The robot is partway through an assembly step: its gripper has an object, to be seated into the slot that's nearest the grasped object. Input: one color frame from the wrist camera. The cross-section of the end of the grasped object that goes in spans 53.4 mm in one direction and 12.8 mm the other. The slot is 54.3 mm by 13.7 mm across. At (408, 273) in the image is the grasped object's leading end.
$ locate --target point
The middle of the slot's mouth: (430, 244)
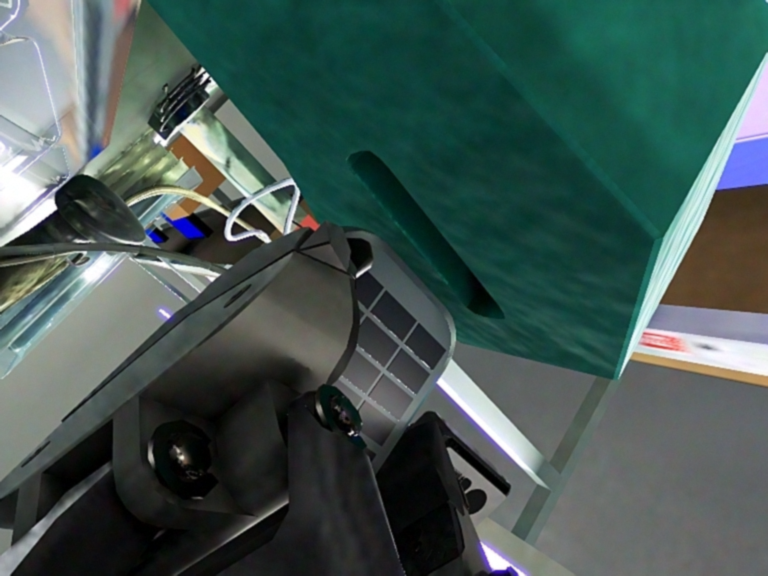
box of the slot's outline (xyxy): [339, 146, 511, 321]
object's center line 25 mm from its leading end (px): (353, 348)
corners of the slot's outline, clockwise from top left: (339, 158), (371, 146), (511, 321), (472, 314)
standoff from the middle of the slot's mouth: 2 mm
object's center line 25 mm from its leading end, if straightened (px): (352, 346)
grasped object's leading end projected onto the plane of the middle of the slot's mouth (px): (412, 268)

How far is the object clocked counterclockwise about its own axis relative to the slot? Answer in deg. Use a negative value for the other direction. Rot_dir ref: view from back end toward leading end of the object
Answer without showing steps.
-5

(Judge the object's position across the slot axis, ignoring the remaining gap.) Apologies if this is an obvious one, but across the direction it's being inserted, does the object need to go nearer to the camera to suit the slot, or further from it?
nearer

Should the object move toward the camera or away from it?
toward

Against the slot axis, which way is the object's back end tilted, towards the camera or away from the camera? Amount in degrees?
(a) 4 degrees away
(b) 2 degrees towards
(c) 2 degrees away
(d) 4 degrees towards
a

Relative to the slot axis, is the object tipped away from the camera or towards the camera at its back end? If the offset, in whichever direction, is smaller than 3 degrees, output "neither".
away
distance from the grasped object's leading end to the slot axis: 19 mm
